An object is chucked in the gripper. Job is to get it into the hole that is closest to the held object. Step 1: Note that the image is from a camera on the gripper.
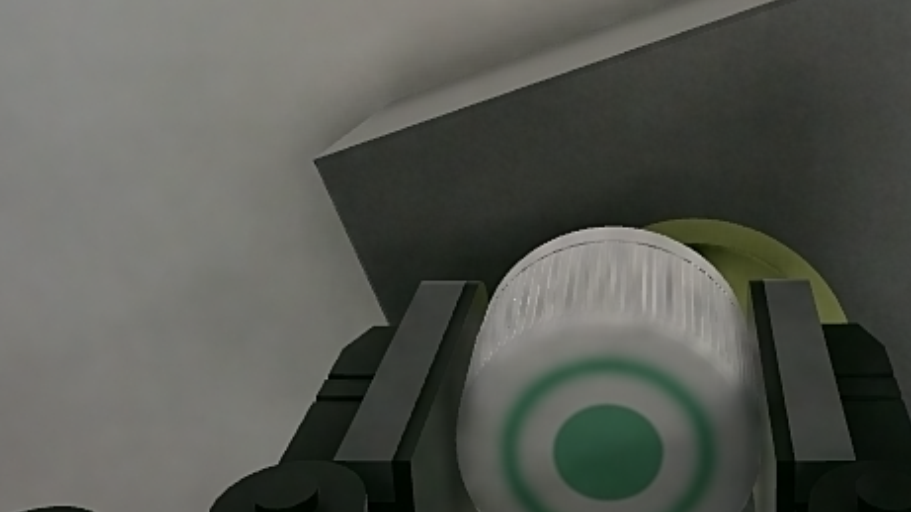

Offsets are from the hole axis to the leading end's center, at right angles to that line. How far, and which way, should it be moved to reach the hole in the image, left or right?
10.5 mm right

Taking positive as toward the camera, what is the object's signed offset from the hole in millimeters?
+9.7 mm

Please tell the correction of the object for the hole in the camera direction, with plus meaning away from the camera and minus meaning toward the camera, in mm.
+9.7 mm

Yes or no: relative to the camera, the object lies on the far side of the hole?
No

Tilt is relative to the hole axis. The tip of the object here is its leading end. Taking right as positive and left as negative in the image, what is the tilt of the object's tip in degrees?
-10.4°

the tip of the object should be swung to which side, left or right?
right
